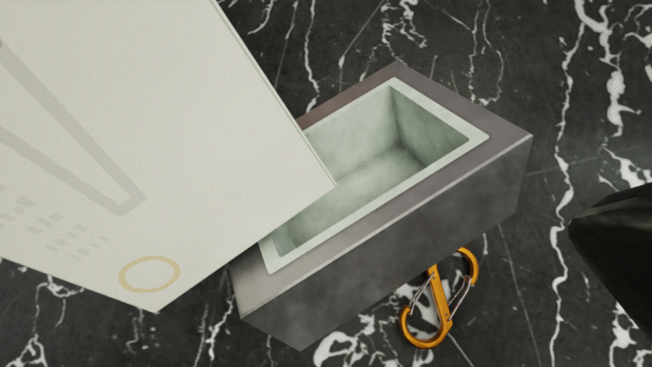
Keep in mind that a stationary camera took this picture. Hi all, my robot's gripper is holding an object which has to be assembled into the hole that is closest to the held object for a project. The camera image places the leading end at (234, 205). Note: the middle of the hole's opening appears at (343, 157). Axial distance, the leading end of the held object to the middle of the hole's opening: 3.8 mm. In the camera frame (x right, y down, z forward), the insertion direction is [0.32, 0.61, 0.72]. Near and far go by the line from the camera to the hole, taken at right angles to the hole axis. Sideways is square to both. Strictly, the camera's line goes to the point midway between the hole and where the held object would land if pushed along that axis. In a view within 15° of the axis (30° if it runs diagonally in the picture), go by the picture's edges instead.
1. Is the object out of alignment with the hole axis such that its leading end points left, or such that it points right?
Right
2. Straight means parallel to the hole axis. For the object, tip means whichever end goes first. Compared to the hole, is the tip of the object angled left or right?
Right.
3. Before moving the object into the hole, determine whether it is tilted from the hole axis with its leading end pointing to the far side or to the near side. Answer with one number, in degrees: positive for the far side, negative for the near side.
-3
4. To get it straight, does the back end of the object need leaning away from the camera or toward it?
Toward the camera
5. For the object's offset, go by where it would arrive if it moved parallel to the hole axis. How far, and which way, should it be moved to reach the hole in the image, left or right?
33 mm right
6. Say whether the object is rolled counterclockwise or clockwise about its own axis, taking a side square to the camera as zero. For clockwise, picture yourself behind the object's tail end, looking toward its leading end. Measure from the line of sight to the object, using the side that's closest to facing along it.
Clockwise
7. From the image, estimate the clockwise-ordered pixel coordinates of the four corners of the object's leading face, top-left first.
(157, 219), (293, 124), (339, 186), (154, 315)
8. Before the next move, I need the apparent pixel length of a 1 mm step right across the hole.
3.5
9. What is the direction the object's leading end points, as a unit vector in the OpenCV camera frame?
[0.42, 0.59, 0.69]
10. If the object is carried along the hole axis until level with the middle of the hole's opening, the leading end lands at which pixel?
(242, 213)
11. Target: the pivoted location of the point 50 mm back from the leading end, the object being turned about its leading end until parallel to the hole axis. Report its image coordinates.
(58, 22)
